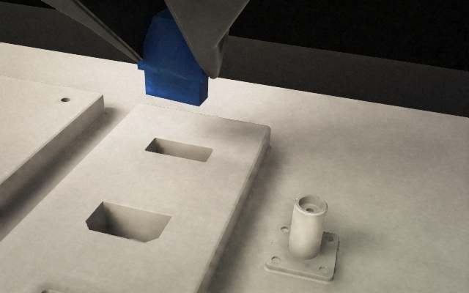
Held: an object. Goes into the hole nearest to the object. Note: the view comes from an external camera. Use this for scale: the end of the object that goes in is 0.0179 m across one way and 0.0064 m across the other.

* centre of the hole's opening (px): (179, 149)
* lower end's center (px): (176, 95)
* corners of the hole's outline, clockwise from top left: (154, 137), (214, 148), (206, 162), (144, 150)
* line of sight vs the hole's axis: 58°
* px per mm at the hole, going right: 3.2
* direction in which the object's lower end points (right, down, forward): [-0.05, 0.83, 0.56]
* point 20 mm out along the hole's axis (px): (178, 92)
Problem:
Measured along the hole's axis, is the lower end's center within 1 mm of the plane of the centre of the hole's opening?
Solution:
no
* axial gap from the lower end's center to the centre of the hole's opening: 18 mm
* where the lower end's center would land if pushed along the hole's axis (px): (177, 146)
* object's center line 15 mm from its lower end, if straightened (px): (176, 48)
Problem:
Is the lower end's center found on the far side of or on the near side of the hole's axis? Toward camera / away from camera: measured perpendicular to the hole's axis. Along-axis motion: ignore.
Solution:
far side
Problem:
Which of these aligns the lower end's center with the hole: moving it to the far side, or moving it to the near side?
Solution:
near side
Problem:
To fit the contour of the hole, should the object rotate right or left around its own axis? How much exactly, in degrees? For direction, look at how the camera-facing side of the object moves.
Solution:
right, 5°
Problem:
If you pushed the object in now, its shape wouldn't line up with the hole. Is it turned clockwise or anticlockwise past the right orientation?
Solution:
It's turned clockwise past it.
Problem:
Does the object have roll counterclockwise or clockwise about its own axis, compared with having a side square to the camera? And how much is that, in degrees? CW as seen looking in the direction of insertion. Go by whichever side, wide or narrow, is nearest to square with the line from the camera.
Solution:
clockwise, 26°
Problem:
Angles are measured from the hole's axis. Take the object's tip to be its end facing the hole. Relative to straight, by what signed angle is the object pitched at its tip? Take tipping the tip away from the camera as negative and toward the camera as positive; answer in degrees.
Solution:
-2°
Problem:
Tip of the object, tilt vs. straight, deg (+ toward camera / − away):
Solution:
-2°
